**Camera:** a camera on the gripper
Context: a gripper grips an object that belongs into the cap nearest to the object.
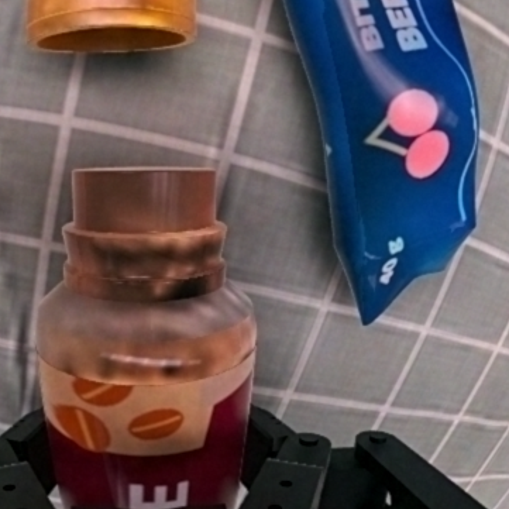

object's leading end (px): (144, 168)
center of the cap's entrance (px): (111, 41)
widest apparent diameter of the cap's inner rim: 150 px
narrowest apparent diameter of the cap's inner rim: 24 px
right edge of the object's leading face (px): (215, 168)
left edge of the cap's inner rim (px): (37, 46)
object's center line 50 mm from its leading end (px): (146, 368)
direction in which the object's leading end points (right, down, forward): [0.01, -0.94, -0.33]
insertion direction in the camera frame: [0.00, -0.91, -0.42]

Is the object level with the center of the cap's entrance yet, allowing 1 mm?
no
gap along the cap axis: 0.0300 m
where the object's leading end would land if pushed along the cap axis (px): (142, 38)

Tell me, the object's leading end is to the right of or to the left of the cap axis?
right

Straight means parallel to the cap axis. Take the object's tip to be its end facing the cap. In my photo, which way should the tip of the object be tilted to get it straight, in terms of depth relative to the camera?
Toward the camera

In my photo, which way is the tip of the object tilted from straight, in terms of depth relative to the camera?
Away from the camera

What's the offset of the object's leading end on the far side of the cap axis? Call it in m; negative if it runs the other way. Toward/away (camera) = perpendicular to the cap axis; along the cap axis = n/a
-0.0022

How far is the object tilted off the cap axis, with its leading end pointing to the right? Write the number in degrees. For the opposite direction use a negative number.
1
